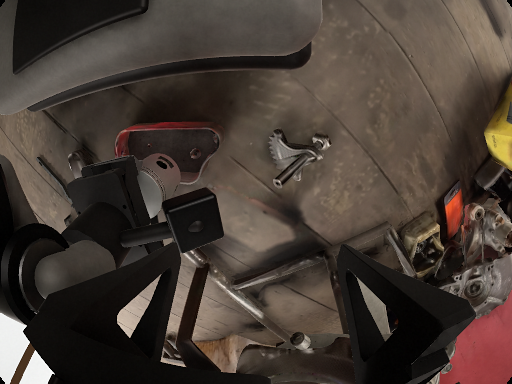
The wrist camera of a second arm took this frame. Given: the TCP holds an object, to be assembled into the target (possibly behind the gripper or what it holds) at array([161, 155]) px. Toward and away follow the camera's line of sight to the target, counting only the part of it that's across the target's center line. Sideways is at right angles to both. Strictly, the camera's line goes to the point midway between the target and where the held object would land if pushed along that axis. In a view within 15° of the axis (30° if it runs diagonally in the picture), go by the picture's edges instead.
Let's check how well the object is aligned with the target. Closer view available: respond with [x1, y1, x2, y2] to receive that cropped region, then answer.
[70, 90, 290, 310]
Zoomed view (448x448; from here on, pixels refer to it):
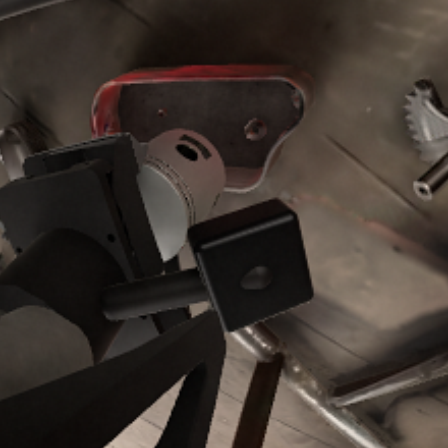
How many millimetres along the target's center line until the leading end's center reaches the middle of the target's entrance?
Can't tell exactly from this far: about 11 to 47 mm. A closer look would help.
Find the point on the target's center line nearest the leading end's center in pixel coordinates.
(171, 143)
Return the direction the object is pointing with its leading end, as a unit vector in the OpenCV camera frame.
[-0.01, -0.40, 0.91]
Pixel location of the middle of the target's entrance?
(185, 132)
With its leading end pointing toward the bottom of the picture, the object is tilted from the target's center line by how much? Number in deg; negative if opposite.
2
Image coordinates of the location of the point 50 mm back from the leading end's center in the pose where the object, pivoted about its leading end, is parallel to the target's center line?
(153, 203)
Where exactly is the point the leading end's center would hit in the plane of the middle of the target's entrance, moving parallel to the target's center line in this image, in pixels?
(195, 160)
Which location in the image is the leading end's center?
(183, 173)
